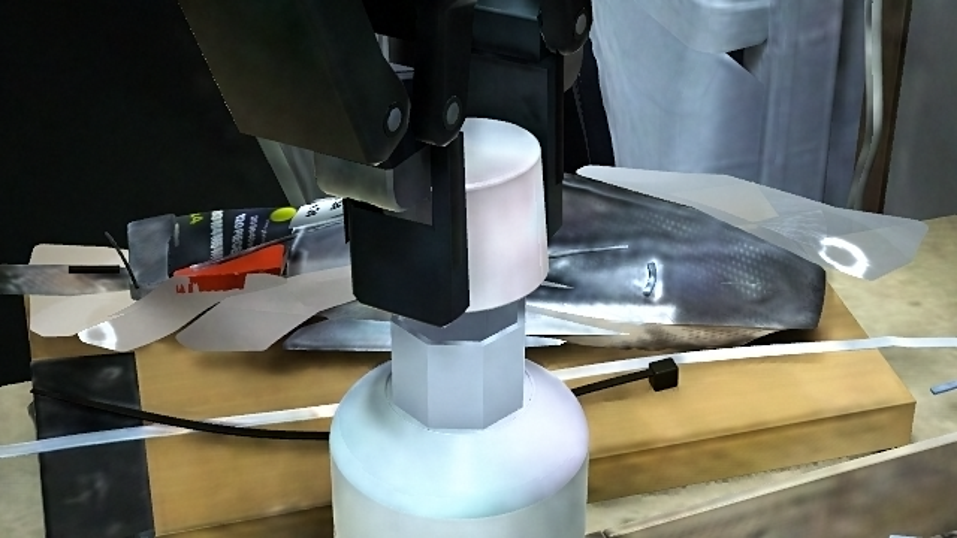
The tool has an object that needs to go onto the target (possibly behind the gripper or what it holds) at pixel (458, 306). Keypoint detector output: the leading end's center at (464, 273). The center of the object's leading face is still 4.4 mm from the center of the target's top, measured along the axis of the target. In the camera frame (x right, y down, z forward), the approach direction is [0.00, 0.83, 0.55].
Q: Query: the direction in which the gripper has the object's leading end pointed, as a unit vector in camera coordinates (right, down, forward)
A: [0.08, 0.89, 0.46]
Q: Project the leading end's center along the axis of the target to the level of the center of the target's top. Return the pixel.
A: (464, 292)
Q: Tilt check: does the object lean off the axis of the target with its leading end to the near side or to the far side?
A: near side
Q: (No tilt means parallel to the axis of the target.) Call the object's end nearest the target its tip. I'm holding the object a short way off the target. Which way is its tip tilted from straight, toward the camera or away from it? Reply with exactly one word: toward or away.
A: toward
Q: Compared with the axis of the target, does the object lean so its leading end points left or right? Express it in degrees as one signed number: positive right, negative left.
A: +4
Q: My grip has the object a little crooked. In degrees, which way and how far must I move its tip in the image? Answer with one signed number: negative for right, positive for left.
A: 4°
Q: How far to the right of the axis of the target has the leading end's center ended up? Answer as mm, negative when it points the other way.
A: +1.0
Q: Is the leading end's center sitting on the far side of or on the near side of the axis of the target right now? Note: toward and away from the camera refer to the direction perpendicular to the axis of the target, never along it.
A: far side
